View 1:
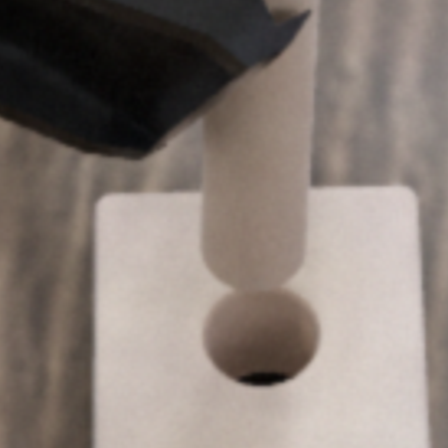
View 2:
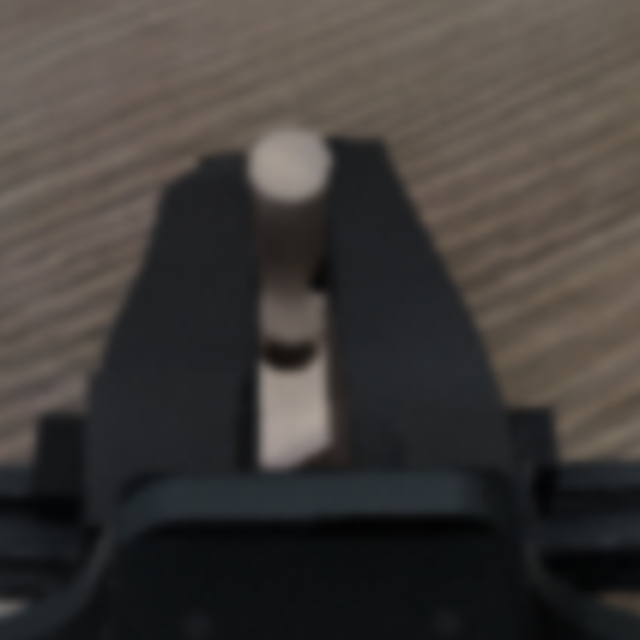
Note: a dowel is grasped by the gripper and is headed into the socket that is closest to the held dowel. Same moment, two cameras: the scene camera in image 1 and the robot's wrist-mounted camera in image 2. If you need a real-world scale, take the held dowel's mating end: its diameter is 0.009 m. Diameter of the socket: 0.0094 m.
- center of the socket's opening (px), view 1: (261, 332)
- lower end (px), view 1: (253, 247)
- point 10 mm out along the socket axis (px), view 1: (259, 273)
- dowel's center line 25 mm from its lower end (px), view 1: (263, 92)
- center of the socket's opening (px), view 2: (288, 339)
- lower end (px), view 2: (291, 314)
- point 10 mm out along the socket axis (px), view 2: (288, 321)
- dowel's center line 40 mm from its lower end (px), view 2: (288, 195)
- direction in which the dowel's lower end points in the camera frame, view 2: [0.04, 0.47, 0.88]
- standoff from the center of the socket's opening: 14.6 mm
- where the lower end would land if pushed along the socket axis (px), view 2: (291, 341)
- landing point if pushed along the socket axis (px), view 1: (256, 335)
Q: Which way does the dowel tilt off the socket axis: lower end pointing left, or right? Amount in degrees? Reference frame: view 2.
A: 0 deg
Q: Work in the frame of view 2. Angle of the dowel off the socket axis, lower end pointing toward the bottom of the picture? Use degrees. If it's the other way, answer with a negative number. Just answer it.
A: 3
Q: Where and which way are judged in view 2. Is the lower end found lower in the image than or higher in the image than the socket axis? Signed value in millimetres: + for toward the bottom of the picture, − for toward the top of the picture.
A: 0.2
